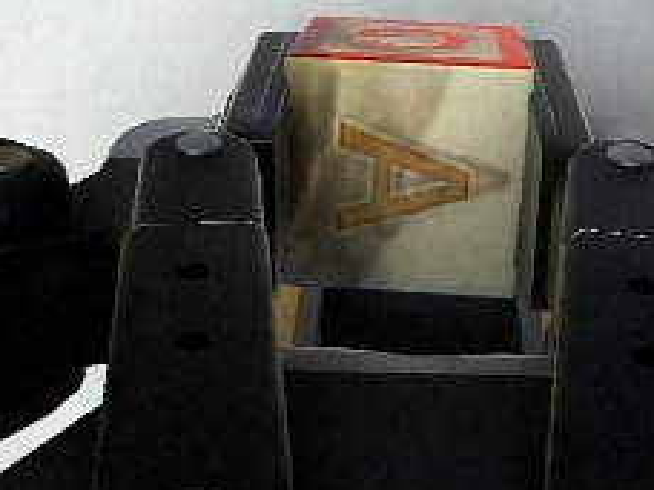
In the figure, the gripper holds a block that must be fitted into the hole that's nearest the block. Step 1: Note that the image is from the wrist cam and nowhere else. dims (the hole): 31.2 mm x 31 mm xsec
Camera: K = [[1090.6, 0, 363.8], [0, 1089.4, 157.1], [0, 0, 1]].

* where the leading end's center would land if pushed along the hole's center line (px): (393, 340)
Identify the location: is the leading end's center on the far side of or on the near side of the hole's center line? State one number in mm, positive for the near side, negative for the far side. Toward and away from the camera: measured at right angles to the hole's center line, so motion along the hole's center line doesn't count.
-2
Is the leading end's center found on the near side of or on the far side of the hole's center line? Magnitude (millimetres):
2 mm to the far side
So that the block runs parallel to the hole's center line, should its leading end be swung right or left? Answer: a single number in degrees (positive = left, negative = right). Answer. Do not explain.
1
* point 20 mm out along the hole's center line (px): (429, 243)
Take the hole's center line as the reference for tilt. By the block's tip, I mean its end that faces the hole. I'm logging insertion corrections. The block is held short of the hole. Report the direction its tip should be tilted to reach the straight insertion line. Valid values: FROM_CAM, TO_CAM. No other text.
FROM_CAM
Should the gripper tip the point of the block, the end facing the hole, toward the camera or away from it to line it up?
Away from it
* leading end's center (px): (400, 250)
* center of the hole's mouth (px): (419, 352)
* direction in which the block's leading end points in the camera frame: [-0.04, 0.96, 0.29]
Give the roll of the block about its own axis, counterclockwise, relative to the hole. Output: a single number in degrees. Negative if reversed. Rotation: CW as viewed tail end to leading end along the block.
-1
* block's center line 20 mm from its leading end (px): (407, 114)
